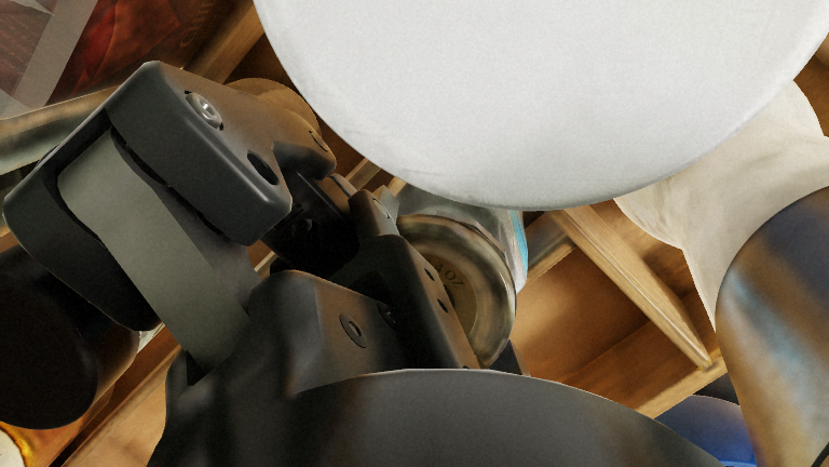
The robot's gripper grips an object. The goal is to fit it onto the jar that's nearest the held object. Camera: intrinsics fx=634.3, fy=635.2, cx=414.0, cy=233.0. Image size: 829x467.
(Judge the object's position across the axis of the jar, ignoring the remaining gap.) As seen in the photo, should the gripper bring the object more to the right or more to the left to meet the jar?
It should bring it more to the right.

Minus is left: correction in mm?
2 mm

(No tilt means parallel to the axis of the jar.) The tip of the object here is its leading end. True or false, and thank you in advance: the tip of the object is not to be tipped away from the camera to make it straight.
True
